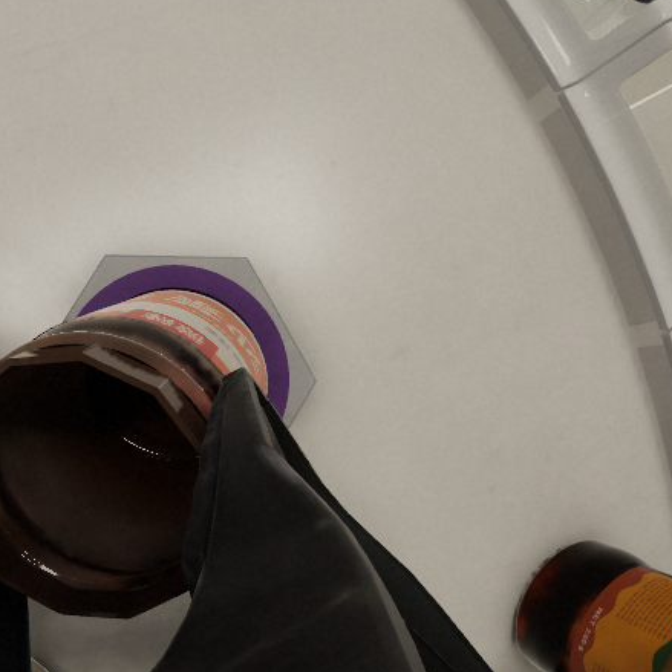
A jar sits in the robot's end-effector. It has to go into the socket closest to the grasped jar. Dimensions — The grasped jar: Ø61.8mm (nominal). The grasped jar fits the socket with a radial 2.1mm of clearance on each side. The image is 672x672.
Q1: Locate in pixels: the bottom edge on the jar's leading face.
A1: (179, 461)
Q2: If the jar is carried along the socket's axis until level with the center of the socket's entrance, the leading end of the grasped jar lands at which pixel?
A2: (175, 380)
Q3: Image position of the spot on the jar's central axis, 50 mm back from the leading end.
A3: (136, 425)
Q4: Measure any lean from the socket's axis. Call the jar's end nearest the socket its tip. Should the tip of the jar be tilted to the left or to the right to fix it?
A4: The tip should be tilted to the left.
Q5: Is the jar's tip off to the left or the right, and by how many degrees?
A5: The right, 12.2°
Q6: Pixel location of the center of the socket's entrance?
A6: (173, 380)
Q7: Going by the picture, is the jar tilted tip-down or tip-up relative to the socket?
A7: tip-up
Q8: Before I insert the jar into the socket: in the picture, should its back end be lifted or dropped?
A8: Lifted
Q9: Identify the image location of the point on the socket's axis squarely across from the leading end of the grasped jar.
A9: (173, 381)
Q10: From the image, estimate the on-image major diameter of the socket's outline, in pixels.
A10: 187 px
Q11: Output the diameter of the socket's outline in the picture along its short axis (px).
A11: 184 px
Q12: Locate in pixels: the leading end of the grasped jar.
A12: (175, 380)
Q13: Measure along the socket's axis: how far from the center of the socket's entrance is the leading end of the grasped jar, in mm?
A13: Can't tell exactly from nearly end-on: roughly 1 to 22 mm. A look from the side would help.
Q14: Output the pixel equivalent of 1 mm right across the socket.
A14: 2.9
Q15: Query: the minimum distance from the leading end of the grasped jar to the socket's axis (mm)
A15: 0.8 mm
